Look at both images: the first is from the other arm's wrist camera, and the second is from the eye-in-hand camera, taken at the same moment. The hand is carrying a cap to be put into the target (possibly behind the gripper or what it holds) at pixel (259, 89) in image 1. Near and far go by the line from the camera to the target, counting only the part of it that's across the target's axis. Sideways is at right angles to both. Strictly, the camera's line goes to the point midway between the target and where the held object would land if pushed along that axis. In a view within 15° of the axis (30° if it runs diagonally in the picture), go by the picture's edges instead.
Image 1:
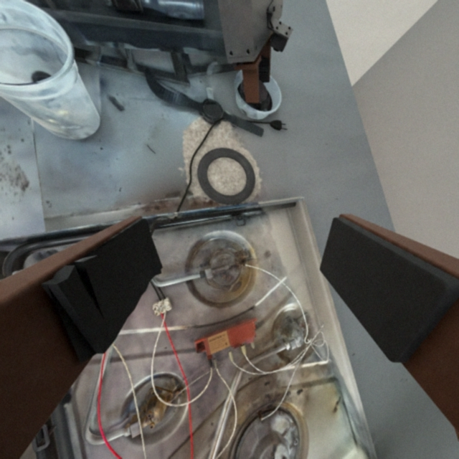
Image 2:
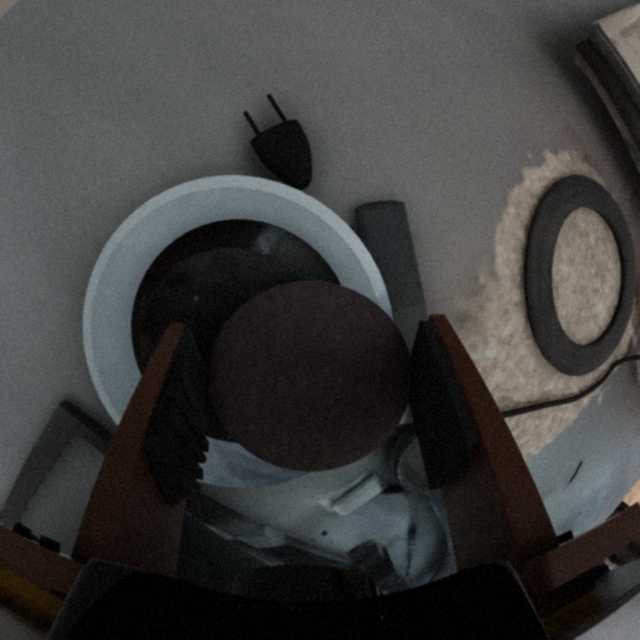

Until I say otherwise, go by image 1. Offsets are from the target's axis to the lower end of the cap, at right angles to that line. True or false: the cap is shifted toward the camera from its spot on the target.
True
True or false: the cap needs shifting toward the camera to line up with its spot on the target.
False
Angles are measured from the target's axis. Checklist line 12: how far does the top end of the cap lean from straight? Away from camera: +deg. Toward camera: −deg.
4°
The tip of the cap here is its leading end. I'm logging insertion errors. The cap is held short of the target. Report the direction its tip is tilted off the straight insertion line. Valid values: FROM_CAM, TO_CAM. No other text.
TO_CAM
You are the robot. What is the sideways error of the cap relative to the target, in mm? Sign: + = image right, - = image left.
-9.3 mm
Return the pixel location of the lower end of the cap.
[253, 90]
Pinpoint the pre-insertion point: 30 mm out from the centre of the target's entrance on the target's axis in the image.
[265, 75]
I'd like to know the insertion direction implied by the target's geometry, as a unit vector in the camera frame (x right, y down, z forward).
[-0.26, 0.13, 0.96]
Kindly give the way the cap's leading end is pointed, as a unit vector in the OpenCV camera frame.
[-0.28, 0.19, 0.94]
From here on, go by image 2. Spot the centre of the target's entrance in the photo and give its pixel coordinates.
[223, 349]
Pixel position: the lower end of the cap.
[310, 382]
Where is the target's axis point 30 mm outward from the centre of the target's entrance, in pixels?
[198, 381]
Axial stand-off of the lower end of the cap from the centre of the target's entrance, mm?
12.7 mm
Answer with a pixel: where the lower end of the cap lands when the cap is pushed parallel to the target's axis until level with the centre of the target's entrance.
[307, 368]
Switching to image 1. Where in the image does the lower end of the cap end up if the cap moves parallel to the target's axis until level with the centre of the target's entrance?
[251, 96]
